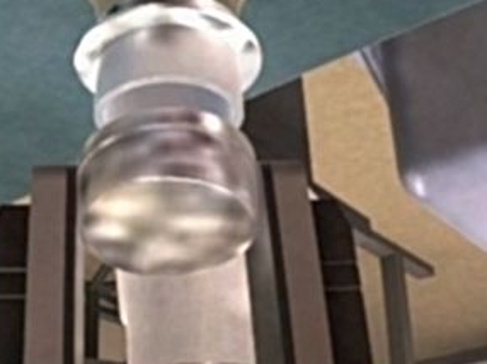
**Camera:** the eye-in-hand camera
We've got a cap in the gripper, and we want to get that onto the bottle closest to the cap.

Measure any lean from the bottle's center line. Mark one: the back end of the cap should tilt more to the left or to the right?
left

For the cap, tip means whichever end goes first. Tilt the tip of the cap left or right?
Right

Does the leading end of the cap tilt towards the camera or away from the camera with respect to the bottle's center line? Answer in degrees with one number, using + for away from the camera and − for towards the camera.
12

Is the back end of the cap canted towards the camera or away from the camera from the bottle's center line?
towards

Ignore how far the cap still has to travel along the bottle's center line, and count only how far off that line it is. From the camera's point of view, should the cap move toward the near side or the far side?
Toward the far side.

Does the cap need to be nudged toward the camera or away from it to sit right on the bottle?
Away from it
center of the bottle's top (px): (168, 119)
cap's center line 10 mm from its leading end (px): (169, 219)
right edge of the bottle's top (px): (244, 118)
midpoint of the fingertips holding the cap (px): (167, 227)
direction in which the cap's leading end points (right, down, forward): [-0.03, -0.81, 0.59]
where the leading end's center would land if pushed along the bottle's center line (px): (165, 111)
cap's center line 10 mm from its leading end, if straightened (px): (166, 226)
